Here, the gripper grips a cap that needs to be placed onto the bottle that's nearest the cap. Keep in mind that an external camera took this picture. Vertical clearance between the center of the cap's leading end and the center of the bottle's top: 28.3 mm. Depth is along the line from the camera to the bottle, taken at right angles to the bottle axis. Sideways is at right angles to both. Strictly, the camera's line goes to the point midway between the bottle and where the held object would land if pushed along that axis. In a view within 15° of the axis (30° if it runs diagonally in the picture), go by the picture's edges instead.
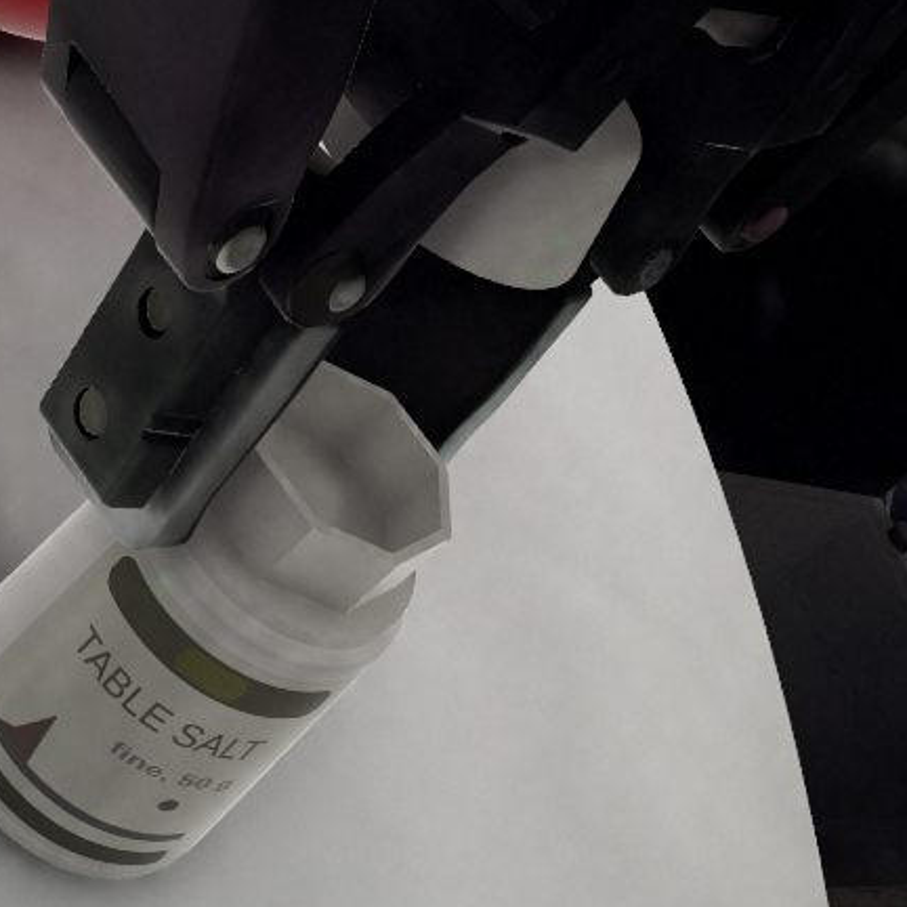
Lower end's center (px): [447, 173]
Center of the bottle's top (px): [354, 457]
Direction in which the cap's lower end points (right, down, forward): [-0.46, 0.62, 0.64]
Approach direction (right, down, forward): [-0.51, 0.52, 0.68]
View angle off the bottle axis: 54 deg
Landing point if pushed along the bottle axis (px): [296, 343]
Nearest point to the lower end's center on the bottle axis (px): [517, 294]

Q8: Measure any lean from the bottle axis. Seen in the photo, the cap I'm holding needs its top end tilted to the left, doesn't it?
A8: No

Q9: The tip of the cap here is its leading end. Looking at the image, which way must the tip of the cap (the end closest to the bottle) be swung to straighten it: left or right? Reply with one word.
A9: left

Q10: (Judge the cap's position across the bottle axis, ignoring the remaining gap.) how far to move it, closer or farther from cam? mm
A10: closer, 8.2 mm

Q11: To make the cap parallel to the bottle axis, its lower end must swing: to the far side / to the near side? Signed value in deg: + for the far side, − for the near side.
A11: 3

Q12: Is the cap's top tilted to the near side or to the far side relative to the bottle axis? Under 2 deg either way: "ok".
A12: Far side
